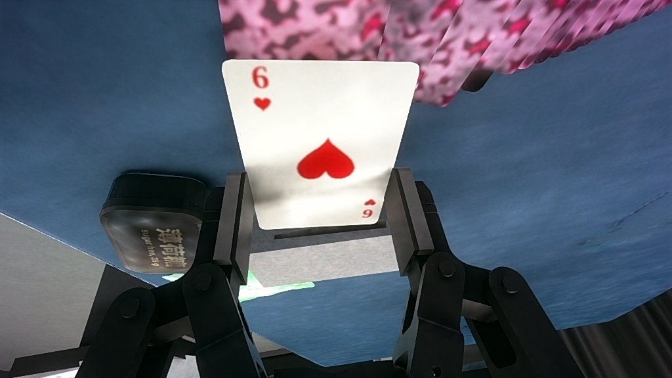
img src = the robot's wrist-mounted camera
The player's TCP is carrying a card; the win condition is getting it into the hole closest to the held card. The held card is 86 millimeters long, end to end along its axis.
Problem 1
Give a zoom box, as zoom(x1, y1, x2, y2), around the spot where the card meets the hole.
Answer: zoom(130, 0, 490, 360)
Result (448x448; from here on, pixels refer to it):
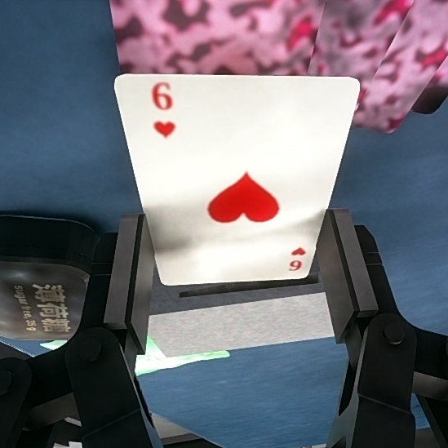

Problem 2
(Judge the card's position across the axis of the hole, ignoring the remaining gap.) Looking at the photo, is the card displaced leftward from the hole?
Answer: Yes

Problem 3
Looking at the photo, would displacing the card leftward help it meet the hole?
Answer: No

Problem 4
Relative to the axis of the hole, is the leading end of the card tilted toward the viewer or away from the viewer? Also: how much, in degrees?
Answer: Toward, 1°

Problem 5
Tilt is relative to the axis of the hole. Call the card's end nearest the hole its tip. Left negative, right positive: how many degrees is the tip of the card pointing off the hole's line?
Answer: -9°

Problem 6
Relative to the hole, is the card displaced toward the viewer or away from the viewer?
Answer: Toward the viewer

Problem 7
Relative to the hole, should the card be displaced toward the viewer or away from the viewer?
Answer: Away from the viewer

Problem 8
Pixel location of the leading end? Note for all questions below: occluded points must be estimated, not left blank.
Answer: (235, 281)

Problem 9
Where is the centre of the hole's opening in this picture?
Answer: (248, 285)

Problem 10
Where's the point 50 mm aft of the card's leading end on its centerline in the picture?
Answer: (237, 190)

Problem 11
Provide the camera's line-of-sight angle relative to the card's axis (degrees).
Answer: 32°

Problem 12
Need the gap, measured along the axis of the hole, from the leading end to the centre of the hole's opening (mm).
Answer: 15.9 mm

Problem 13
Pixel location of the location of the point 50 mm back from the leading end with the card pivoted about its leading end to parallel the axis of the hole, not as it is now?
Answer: (210, 197)

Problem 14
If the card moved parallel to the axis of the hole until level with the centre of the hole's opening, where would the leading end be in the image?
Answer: (241, 300)

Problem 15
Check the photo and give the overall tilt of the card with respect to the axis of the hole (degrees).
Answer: 10°
